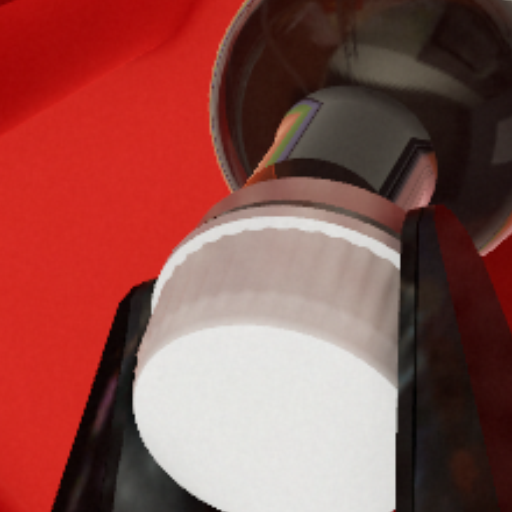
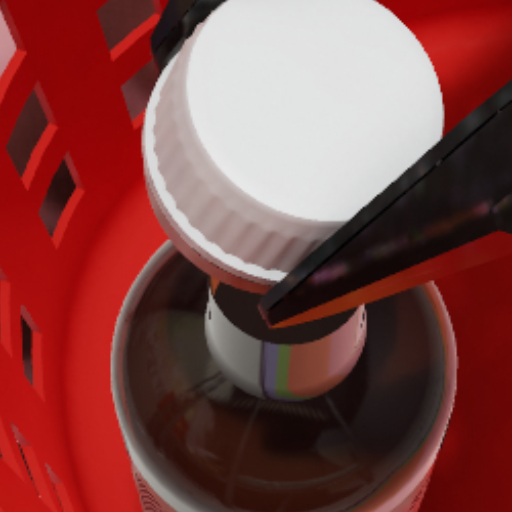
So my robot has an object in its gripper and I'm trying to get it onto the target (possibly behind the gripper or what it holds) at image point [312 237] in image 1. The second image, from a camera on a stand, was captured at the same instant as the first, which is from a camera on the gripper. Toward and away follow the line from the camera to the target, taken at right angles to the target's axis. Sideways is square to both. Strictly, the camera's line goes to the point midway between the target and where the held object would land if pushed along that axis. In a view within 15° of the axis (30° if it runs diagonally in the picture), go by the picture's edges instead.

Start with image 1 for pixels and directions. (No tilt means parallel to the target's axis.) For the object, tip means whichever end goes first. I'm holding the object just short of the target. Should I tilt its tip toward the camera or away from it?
Away from the camera.

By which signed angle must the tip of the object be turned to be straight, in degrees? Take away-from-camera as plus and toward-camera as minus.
+12°

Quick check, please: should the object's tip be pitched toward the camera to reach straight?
No

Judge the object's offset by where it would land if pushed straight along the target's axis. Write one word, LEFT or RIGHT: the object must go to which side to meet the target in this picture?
LEFT

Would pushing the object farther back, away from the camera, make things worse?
No

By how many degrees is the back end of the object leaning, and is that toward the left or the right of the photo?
7°, toward the right.
